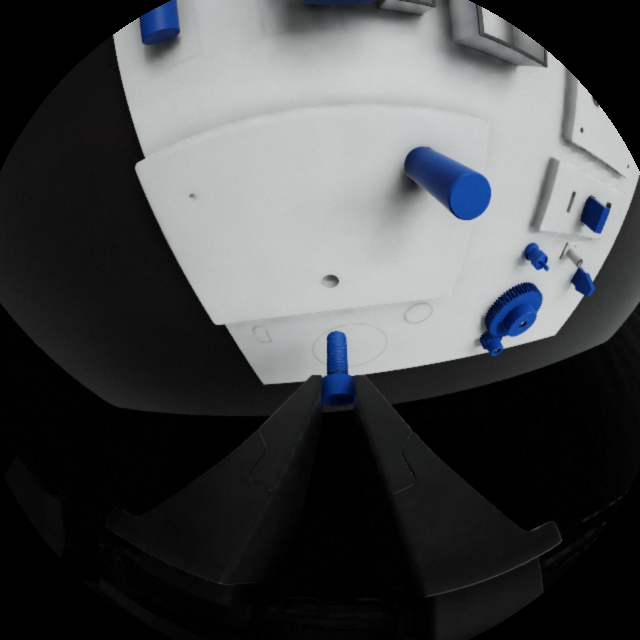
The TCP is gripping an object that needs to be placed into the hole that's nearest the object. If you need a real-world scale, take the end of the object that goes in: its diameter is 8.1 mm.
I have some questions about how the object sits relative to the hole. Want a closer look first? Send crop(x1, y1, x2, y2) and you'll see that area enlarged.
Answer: crop(230, 240, 440, 450)
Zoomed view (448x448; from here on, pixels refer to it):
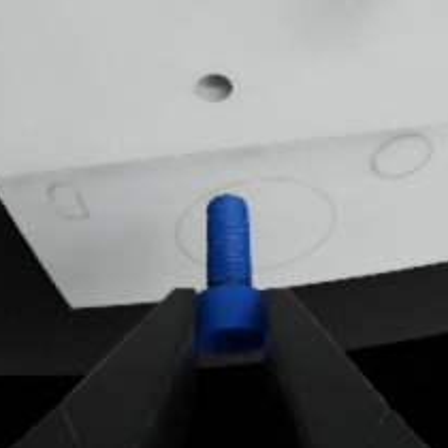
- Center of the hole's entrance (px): (213, 89)
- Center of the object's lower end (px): (227, 207)
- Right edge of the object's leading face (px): (248, 205)
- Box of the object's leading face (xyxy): [206, 194, 248, 219]
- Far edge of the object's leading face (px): (229, 219)
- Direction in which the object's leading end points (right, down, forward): [0.02, -0.76, 0.65]
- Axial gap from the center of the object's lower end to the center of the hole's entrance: 3.56 cm
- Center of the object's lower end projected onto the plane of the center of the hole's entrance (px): (211, 89)
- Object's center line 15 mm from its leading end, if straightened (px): (235, 273)
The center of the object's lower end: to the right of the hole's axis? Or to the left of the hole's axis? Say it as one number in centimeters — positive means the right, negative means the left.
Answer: -0.05
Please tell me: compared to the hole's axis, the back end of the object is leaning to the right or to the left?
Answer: Left
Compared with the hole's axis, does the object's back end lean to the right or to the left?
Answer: Left
